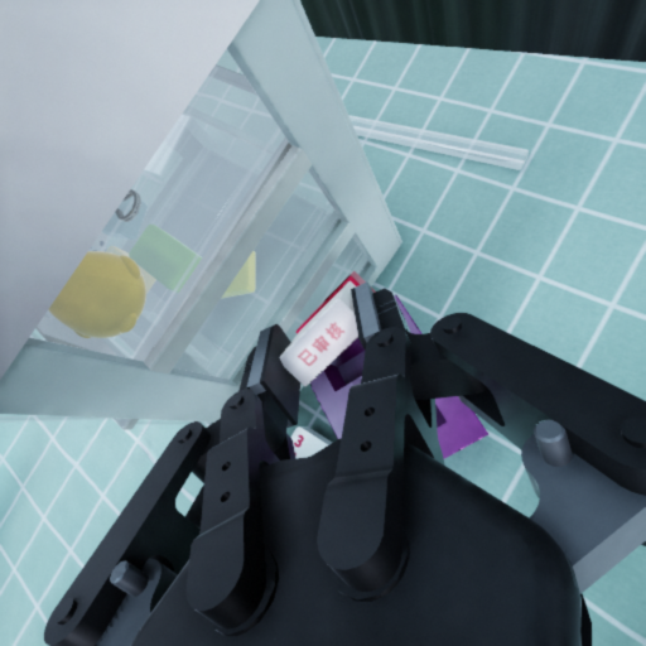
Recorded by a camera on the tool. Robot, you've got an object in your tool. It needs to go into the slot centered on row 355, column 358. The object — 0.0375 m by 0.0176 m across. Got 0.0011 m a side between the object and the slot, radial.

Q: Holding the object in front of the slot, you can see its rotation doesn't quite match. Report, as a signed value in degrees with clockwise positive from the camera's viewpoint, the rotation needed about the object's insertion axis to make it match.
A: +11 degrees

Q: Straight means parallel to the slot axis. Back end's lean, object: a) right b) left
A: a

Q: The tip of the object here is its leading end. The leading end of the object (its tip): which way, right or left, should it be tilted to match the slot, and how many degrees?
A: Right, 10°

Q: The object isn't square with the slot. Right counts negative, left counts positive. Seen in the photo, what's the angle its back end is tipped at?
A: -10°

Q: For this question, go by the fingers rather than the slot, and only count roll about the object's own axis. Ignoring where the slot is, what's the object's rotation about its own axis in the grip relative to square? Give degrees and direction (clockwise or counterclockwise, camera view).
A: 20° counterclockwise

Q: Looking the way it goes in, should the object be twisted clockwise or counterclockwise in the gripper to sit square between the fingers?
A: It should be twisted clockwise in the gripper.

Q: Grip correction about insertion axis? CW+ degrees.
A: +20°

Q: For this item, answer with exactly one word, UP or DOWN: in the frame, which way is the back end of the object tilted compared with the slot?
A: DOWN

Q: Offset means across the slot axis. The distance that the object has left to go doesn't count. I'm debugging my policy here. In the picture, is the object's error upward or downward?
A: Upward

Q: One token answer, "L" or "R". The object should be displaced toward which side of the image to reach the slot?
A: R

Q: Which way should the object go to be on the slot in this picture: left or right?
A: right
